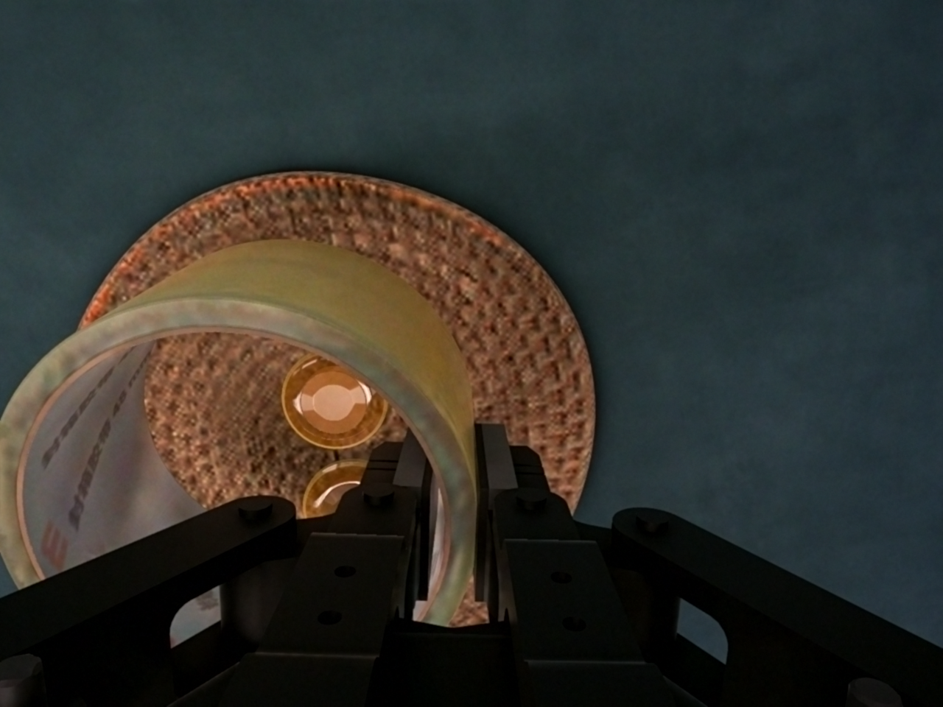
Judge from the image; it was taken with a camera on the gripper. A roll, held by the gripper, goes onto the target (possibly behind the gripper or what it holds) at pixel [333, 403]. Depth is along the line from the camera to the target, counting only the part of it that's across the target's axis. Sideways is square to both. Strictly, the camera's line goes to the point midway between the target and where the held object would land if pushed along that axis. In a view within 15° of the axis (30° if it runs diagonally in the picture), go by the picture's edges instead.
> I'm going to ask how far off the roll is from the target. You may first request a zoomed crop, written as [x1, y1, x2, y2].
[0, 60, 580, 640]
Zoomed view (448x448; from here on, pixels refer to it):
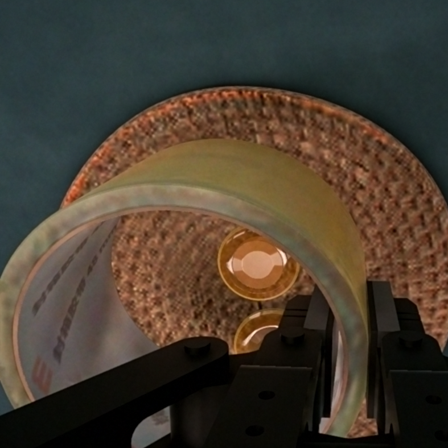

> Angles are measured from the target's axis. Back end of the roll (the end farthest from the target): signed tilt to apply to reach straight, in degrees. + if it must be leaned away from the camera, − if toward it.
-5°

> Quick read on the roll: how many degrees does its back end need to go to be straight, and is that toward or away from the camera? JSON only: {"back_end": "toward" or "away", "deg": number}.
{"back_end": "toward", "deg": 5}

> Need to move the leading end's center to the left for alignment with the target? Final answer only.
No
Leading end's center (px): (230, 272)
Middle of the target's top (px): (257, 265)
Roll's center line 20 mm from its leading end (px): (215, 300)
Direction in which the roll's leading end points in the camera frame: [-0.02, -0.33, 0.94]
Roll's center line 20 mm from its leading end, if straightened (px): (217, 295)
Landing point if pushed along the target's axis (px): (240, 255)
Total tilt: 5°
